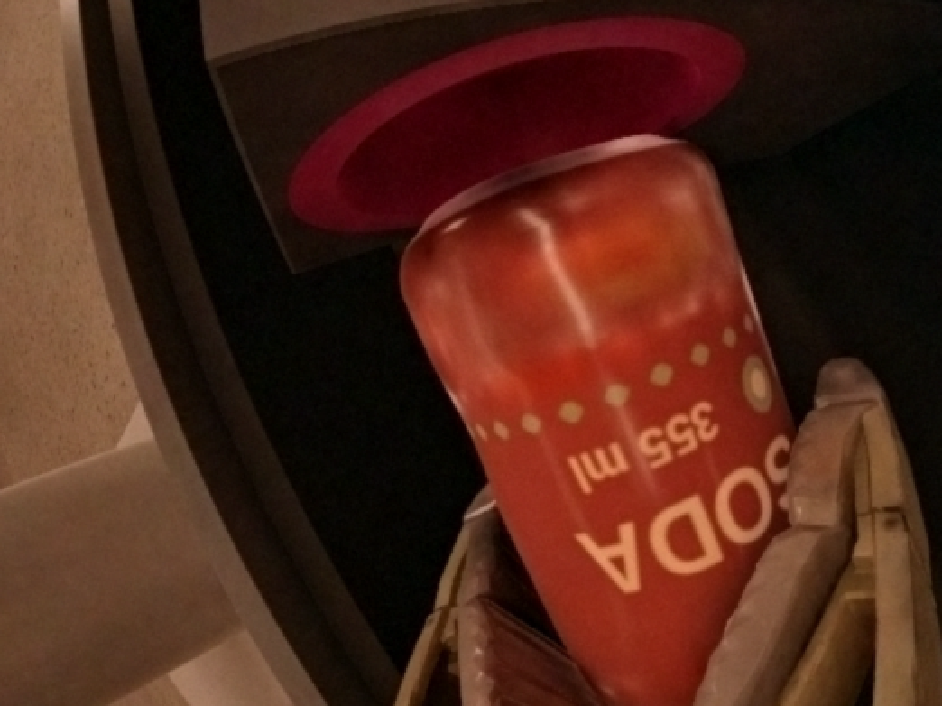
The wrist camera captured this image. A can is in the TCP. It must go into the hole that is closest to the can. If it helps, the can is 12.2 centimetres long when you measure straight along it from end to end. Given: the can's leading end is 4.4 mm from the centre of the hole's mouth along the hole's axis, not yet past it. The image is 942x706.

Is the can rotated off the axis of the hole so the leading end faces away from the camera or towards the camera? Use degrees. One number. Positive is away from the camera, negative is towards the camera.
-4
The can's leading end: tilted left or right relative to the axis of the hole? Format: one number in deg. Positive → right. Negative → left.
-3
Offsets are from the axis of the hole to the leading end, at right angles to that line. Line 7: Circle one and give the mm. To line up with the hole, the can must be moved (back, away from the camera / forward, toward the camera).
Forward, toward the camera, 16.0 mm
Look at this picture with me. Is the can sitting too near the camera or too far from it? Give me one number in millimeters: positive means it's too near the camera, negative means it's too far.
-16.0 mm
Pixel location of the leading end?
[540, 183]
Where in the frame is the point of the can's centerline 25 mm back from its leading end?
[584, 298]
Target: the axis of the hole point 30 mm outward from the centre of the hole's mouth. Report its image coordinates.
[571, 299]
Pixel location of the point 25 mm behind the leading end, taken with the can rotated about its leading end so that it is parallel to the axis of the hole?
[578, 300]
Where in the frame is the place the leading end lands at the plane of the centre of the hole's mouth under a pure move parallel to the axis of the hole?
[533, 163]
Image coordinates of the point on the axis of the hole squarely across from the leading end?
[527, 163]
